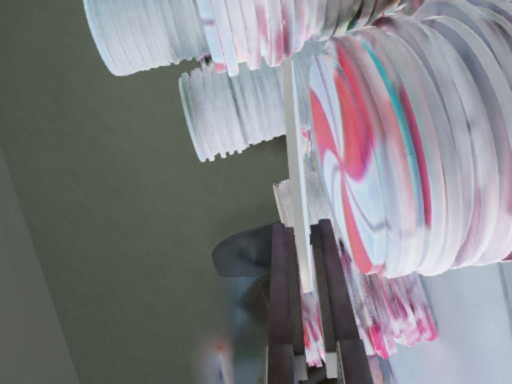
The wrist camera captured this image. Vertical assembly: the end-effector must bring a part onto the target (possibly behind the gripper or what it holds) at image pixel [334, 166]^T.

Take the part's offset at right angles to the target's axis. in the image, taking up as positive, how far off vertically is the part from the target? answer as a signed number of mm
-0.8 mm

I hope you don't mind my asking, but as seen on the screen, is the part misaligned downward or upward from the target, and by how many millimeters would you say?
Downward, 0.8 mm

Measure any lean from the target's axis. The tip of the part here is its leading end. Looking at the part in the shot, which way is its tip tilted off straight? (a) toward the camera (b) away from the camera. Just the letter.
a

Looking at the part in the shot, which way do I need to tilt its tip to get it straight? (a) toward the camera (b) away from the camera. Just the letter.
b

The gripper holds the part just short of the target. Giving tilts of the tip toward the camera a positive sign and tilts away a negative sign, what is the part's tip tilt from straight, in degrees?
+7.5°

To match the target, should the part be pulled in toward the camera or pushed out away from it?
Pushed out

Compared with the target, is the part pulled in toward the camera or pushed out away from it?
Pulled in

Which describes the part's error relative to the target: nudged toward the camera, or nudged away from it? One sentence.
It's nudged toward the camera.

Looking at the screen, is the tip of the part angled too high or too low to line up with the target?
Too low

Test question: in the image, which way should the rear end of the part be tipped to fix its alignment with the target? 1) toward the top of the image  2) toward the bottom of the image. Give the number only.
2
